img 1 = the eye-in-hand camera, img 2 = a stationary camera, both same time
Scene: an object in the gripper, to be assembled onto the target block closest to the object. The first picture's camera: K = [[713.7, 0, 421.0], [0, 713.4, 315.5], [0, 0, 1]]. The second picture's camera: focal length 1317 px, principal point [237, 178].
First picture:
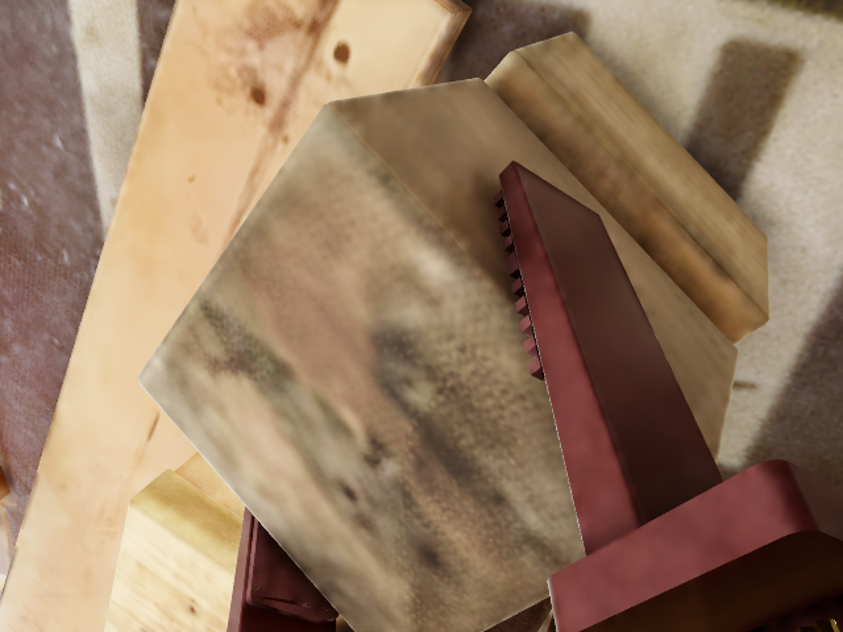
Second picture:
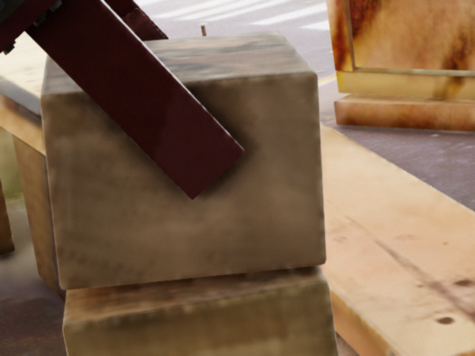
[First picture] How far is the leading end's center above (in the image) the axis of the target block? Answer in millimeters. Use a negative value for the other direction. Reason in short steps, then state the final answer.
Leading end at [492, 316], target block at [515, 294]
Gap along the axis ≈ 5.4 mm
Pushed straight on, it lands at [499, 308]
Its miss has a component of 16.7 px toward the bottom of the picture
Scale that way ≈ 3.48 px/mm
Offset = 16.7 / 3.48 = 4.8 mm
Answer: -4.8
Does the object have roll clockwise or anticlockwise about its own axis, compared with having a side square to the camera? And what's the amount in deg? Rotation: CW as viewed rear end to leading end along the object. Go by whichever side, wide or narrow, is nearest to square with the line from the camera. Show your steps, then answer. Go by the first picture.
Across its leading end, its midline runs from [381, 195] to [607, 441]
Square to the camera, that would run from [380, 196] to [608, 440]
So it's rolled about 1° clockwise
Answer: 1 degree clockwise
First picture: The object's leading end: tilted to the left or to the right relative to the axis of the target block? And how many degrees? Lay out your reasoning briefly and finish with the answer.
Leading end at [492, 316]
50 mm back along its center line: [401, 401]
If it were straight, that would be at [414, 416]
The difference has a component of 14.0 px to the left
At about 4.7 px/mm, that's 14.0 / 4.7 = 3.0 mm
Its rear end leans asin(3.0 / 50) = 3° that way, so its leading end points to the right
Answer: 3 degrees right
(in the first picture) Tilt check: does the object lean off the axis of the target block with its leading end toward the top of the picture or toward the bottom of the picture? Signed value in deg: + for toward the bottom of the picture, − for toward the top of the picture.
+3
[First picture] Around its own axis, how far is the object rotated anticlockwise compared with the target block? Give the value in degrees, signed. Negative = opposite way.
+1
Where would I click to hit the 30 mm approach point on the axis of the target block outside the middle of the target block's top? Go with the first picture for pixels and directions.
[477, 344]
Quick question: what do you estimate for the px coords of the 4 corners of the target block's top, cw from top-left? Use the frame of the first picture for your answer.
[512, 46], [773, 322], [518, 484], [315, 272]
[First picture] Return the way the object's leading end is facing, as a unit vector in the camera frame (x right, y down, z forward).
[0.45, -0.34, 0.83]
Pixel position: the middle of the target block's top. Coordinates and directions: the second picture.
[188, 259]
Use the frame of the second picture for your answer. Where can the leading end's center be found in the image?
[185, 239]
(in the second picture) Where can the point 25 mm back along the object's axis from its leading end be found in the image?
[180, 170]
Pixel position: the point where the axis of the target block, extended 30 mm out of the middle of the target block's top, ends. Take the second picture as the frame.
[175, 177]
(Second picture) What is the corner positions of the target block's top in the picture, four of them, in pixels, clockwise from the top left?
[70, 242], [295, 204], [329, 281], [60, 326]
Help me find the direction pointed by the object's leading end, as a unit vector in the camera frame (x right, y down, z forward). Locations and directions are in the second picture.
[0.06, 0.96, 0.28]
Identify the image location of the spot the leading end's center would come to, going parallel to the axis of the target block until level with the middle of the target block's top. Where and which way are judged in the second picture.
[188, 253]
